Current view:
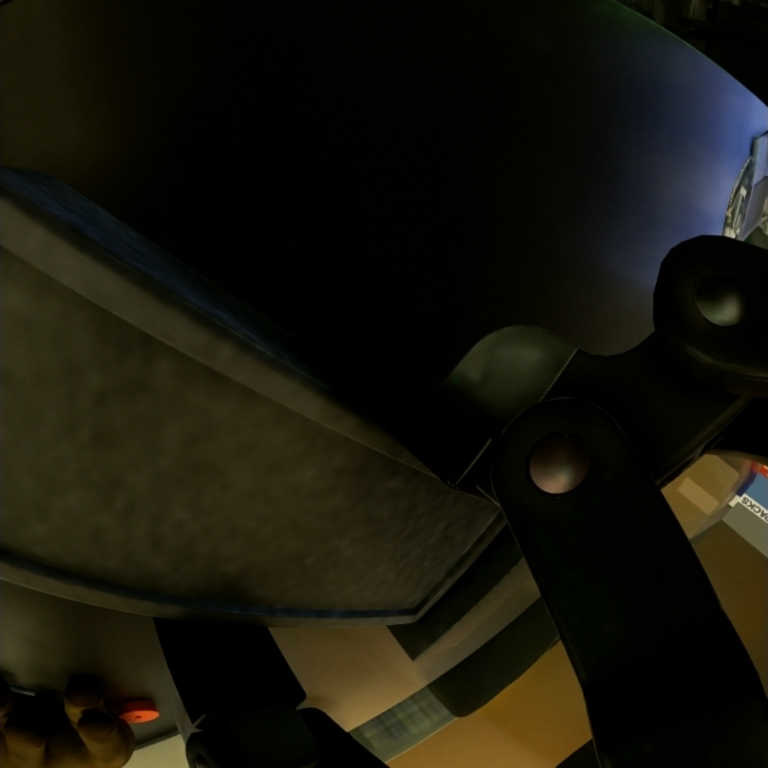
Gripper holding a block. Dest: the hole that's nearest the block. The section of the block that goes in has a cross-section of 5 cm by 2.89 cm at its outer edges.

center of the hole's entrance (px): (446, 534)
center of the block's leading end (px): (442, 534)
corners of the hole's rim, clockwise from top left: (468, 441), (539, 503), (420, 625), (367, 556)
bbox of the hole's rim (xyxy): [367, 441, 539, 625]
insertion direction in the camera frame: [0.56, 0.39, 0.73]
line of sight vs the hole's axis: 25.9 degrees
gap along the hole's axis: 2.7 mm
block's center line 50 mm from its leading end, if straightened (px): (331, 513)
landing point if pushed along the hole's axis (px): (446, 535)
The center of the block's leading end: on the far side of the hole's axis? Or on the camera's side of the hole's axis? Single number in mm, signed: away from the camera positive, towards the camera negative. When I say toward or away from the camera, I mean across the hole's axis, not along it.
-0.2
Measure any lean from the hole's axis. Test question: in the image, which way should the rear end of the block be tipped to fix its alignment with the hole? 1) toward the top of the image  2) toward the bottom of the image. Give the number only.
2
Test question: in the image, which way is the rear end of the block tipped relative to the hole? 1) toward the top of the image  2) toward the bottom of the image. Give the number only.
1
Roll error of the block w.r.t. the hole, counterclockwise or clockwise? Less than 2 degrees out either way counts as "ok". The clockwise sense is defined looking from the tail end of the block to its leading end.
ok
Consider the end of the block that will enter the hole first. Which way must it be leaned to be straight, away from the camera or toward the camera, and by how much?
Away from the camera, 4.3°
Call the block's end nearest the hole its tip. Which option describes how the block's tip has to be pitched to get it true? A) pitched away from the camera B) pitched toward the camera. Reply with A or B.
A
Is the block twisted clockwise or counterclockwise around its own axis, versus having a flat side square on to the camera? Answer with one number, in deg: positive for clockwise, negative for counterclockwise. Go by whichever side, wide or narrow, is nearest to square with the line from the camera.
31.0
